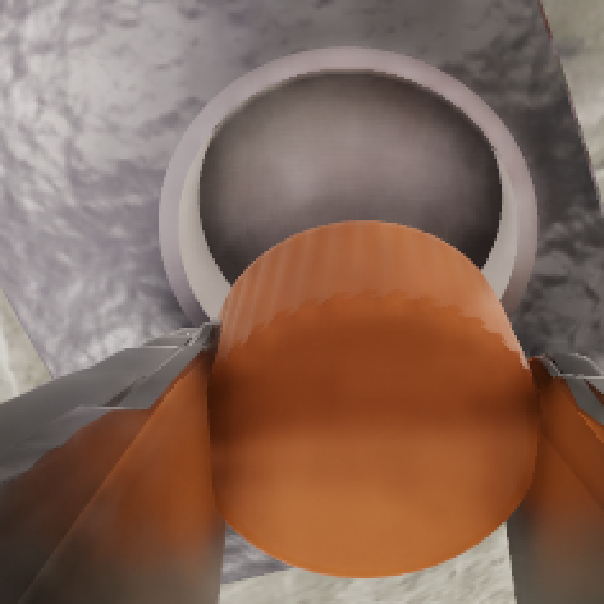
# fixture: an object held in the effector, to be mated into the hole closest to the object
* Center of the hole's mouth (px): (347, 240)
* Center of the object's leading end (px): (361, 362)
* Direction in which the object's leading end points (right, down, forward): [-0.10, -0.29, 0.95]
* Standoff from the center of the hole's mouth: 2 mm
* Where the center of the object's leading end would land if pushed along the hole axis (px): (361, 352)
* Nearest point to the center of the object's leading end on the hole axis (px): (346, 248)
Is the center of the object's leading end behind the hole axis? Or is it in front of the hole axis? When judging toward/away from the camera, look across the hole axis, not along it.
Behind
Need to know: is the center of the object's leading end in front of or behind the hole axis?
Behind
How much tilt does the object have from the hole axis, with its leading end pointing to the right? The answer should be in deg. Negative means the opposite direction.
-3
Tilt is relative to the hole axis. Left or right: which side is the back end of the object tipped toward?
Right
